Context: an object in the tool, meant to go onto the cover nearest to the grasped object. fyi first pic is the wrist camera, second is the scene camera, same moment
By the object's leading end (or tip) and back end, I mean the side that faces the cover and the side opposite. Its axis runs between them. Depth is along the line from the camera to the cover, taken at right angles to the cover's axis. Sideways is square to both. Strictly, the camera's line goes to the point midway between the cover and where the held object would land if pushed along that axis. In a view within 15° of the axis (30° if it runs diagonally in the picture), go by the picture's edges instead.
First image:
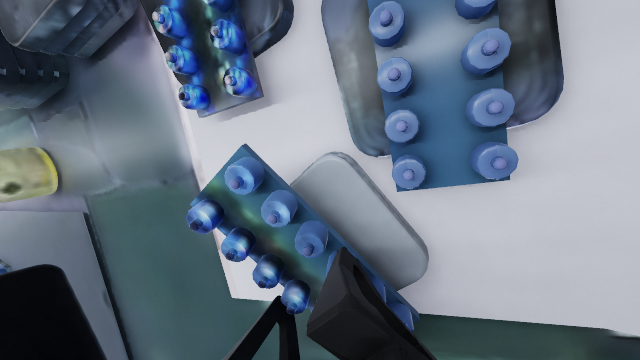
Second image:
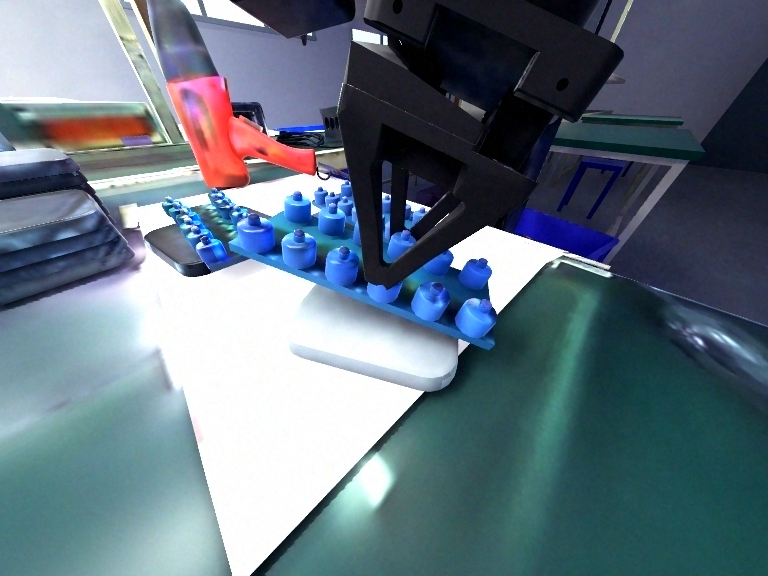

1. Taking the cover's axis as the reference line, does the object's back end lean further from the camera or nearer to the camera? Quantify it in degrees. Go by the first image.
4° further
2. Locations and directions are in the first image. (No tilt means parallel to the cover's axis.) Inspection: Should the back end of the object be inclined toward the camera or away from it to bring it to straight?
The back end should be inclined 4° toward the camera.
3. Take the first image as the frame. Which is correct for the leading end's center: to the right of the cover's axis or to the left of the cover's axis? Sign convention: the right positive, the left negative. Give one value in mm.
-8.5
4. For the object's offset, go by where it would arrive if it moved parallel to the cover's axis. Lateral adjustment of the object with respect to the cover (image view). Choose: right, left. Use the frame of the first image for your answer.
Right
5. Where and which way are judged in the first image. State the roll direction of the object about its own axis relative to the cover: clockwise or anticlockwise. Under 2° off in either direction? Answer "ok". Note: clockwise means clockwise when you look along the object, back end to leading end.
ok
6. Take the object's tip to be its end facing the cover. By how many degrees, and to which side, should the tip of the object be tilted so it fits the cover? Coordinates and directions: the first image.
12° to the right
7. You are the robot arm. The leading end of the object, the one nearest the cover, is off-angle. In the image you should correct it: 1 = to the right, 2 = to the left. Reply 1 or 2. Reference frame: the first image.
1
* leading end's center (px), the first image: x=307, y=256
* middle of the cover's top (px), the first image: x=328, y=247
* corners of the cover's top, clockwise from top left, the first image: x=242, y=228, x=333, y=144, x=440, y=271, x=324, y=329
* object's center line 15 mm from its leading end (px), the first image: x=302, y=272
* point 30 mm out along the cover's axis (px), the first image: x=315, y=268
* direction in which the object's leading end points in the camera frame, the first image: [0.18, -0.39, 0.90]
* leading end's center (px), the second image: x=371, y=270
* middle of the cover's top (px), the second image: x=383, y=295
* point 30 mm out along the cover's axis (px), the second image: x=383, y=263
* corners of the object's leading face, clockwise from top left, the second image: x=230, y=250, x=289, y=213, x=484, y=285, x=489, y=351
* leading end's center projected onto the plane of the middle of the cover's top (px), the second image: x=372, y=295
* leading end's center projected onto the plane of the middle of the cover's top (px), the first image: x=319, y=241
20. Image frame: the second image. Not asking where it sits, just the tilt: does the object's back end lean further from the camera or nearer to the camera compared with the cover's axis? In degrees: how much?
4° nearer
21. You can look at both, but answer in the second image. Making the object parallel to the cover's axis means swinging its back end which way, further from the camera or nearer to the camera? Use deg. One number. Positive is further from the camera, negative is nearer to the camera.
+4
